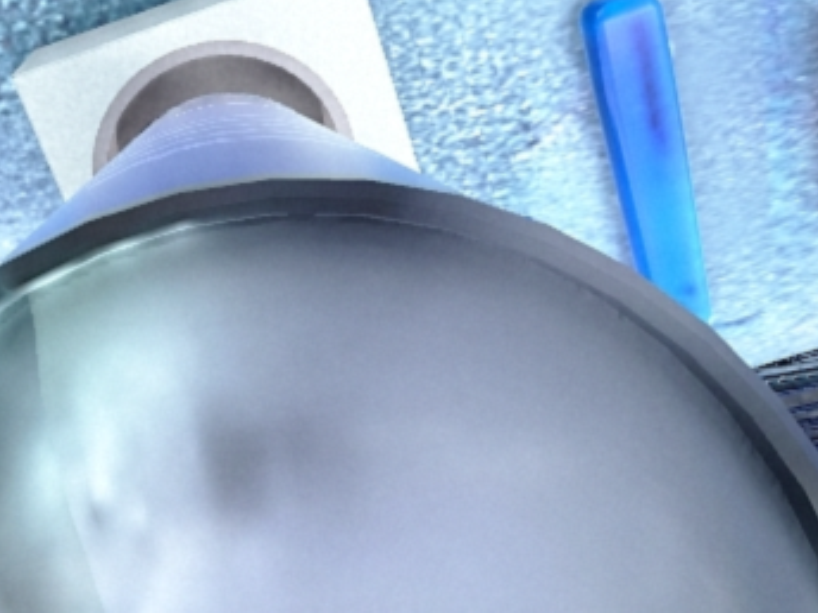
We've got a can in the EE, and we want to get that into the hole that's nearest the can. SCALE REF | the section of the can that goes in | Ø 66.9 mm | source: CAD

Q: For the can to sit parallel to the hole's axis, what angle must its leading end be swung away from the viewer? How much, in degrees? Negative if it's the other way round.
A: -15

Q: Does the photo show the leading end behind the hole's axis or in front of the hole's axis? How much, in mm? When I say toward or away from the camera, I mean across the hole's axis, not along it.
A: behind, 8 mm

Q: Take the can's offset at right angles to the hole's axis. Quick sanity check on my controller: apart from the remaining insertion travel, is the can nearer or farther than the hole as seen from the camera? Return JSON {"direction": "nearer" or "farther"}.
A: {"direction": "farther"}

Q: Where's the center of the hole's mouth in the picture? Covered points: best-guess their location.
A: (225, 169)

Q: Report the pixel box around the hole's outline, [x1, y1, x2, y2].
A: [106, 54, 342, 275]

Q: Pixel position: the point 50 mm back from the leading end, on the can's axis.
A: (237, 263)

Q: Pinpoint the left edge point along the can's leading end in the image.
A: (108, 231)

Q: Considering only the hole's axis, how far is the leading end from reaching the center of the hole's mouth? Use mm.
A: 13 mm

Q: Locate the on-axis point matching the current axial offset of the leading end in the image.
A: (227, 187)

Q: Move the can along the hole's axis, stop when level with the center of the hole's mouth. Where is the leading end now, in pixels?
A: (228, 195)

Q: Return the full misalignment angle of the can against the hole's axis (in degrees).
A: 15 deg

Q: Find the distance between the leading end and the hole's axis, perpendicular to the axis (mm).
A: 8 mm
